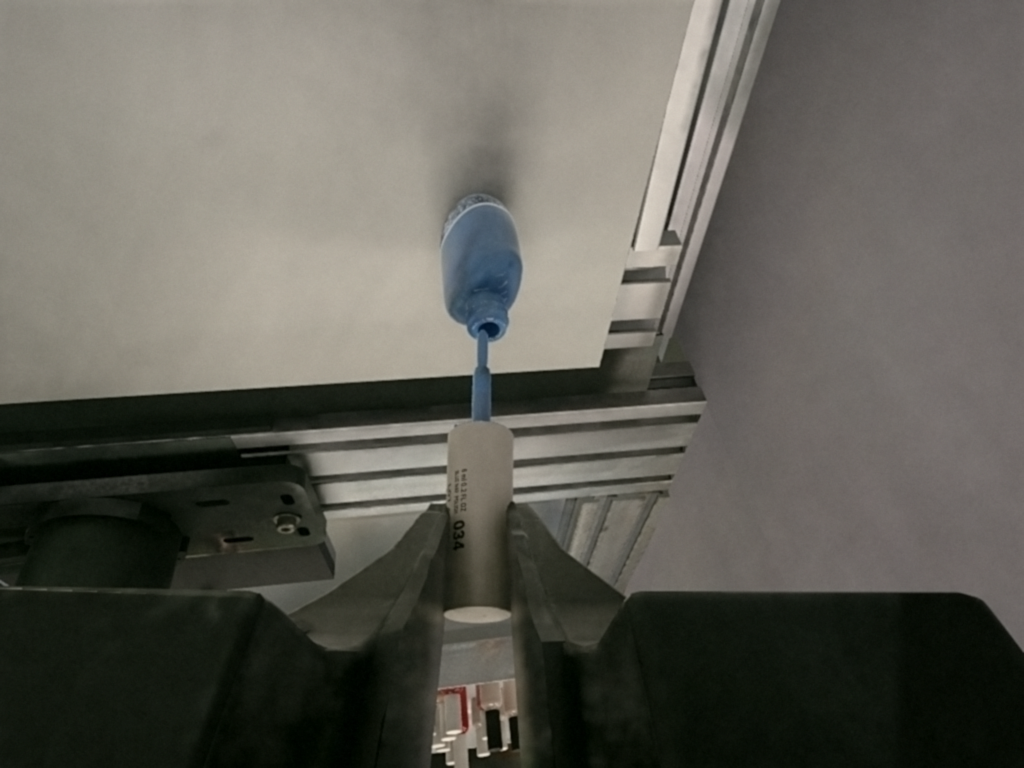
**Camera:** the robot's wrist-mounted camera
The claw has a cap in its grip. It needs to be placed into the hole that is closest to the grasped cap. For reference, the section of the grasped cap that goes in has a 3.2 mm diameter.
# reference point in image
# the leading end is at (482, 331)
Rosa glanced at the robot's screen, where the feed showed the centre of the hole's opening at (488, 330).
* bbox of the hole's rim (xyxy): [478, 322, 499, 337]
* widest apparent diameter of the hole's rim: 21 px
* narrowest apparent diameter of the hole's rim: 15 px
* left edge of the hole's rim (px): (478, 331)
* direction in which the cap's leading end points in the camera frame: [-0.01, -0.83, 0.55]
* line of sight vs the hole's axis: 44°
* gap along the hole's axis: 2.9 mm
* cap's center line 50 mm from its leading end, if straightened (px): (501, 481)
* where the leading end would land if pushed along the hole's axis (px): (482, 324)
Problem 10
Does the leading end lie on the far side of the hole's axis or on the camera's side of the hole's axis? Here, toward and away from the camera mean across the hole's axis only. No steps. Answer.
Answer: camera's side
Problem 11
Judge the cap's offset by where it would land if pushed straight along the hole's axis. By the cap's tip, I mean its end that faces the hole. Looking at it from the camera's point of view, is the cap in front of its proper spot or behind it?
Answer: front
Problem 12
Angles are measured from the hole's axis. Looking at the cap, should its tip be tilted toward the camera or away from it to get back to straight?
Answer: away
